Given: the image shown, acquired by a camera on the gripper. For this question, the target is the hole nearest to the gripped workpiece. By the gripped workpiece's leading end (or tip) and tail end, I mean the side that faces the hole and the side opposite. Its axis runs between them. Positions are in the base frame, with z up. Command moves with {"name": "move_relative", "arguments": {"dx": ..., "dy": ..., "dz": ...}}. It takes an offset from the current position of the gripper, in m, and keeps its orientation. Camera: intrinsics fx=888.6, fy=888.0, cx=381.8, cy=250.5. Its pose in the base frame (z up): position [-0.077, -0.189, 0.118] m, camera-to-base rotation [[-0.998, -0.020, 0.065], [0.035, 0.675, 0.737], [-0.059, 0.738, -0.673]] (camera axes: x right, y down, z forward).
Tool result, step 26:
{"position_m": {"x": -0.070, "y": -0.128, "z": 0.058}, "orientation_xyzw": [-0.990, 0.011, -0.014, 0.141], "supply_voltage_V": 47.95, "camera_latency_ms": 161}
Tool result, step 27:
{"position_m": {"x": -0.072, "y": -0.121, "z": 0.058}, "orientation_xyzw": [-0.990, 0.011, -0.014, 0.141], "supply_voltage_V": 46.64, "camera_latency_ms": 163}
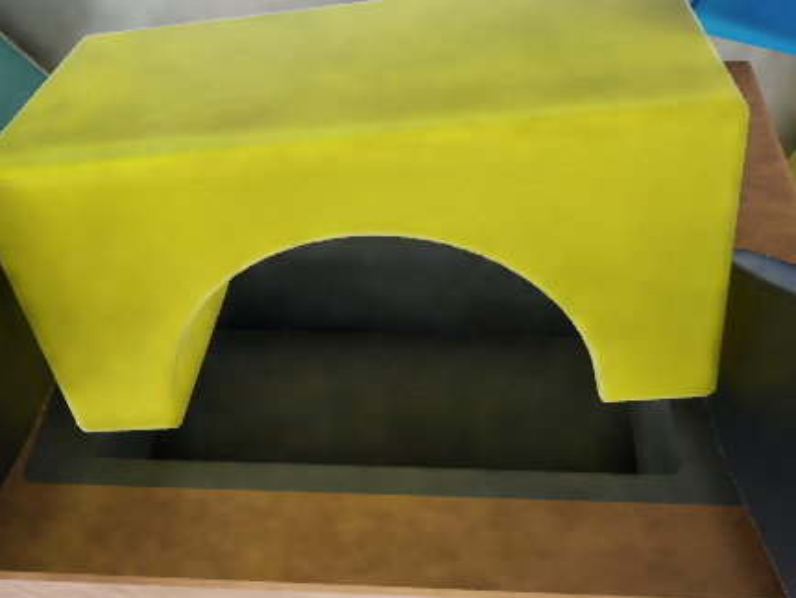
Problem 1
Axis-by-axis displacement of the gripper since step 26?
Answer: {"x": -0.002, "y": 0.007, "z": 0.000}

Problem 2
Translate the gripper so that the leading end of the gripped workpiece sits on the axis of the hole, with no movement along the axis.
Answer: {"name": "move_relative", "arguments": {"dx": 0.001, "dy": 0.000, "dz": -0.002}}
